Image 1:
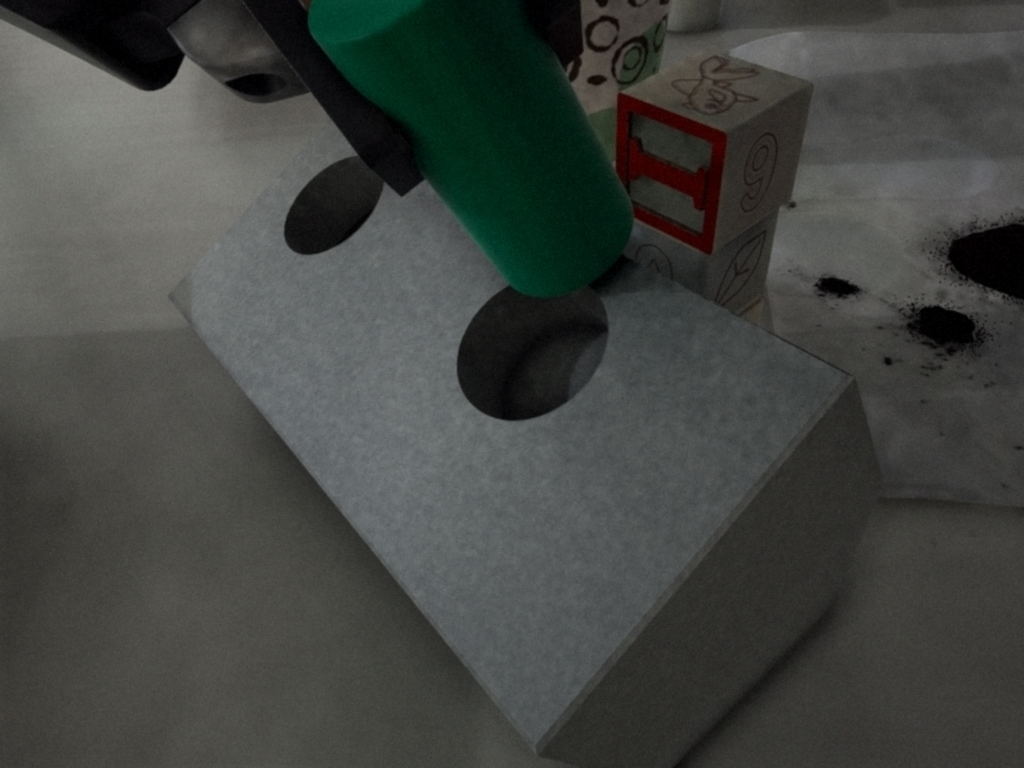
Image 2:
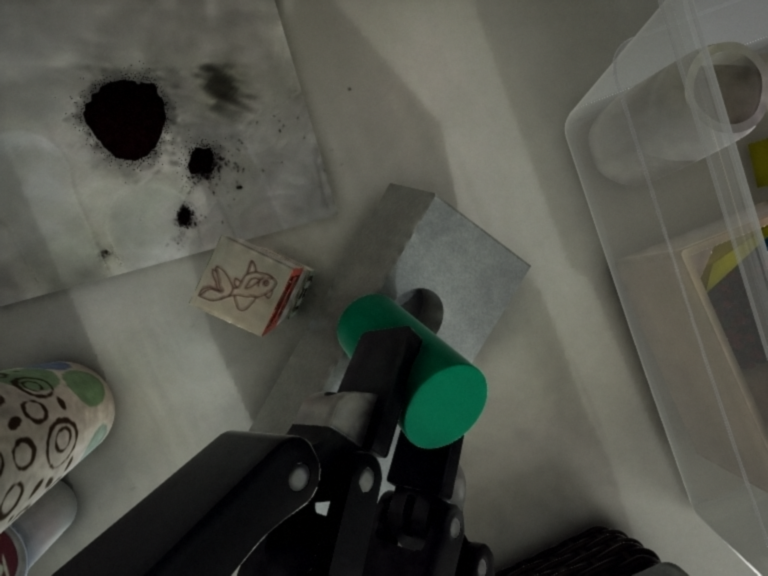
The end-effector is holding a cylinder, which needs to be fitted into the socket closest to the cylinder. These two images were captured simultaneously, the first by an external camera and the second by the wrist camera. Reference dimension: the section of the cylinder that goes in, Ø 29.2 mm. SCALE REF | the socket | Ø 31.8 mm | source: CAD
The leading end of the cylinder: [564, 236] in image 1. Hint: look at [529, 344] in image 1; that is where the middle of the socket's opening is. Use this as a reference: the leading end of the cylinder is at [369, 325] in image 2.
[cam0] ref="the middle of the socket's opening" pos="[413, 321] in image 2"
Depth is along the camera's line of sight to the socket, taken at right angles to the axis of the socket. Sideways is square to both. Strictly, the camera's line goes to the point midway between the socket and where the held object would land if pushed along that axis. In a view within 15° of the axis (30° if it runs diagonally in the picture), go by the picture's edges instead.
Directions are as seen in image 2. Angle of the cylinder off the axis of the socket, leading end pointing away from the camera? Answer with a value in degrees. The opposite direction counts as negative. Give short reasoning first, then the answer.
Leading end at [369, 325]
50 mm back along its center line: [428, 391]
If it were straight, that would be at [431, 390]
The difference has a component of 0.9 px nearer to the camera
At about 2.26 px/mm, that's 0.9 / 2.26 = 0.4 mm
Its back end leans asin(0.4 / 50) = 0° that way
Final answer: 0

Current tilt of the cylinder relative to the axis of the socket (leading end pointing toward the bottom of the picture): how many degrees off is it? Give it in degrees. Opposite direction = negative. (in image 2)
-1

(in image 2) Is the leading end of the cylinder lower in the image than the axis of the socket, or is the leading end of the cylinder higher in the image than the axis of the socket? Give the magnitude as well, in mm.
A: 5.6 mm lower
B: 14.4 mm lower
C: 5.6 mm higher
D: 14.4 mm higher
B

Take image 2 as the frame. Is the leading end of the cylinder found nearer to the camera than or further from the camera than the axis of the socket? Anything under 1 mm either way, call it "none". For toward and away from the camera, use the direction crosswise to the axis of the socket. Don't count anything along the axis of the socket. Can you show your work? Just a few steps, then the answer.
Image 2: leading end at [369, 325], socket at [413, 321]
Image 1: leading end at [564, 236], socket at [529, 344]
Let g be the gap along the axis, d the offset away from image 2's camera, and s the offset downward in image 2
s ≈ 14.4 mm
In image 2 it looks -13.4 mm out along the axis: 0.63 g + 0.78 d - 0.05 s = -13.4
In image 1 it looks 18.8 mm across the axis (right is positive): -1.0 d + 0.07 s = 18.8
Solving: g = 1.9 mm, d = -17.8 mm
Final answer: nearer
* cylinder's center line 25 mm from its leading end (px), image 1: [504, 145]
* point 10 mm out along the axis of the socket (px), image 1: [504, 315]
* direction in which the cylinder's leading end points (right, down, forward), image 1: [0.46, 0.48, 0.75]
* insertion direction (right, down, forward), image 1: [0.46, 0.46, 0.76]
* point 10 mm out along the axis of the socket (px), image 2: [425, 330]
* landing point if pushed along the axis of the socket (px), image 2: [367, 323]
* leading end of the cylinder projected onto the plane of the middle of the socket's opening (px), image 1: [568, 242]

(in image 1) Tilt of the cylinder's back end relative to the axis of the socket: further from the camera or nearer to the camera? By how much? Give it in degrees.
1° further

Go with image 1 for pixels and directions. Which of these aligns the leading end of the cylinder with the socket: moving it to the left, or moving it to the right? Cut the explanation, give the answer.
left

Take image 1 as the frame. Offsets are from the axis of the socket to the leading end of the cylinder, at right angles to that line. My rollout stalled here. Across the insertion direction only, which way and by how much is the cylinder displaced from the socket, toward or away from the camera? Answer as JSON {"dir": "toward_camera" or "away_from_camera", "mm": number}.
{"dir": "away_from_camera", "mm": 14.7}

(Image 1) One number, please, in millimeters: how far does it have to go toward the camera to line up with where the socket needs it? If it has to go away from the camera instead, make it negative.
+14.7 mm
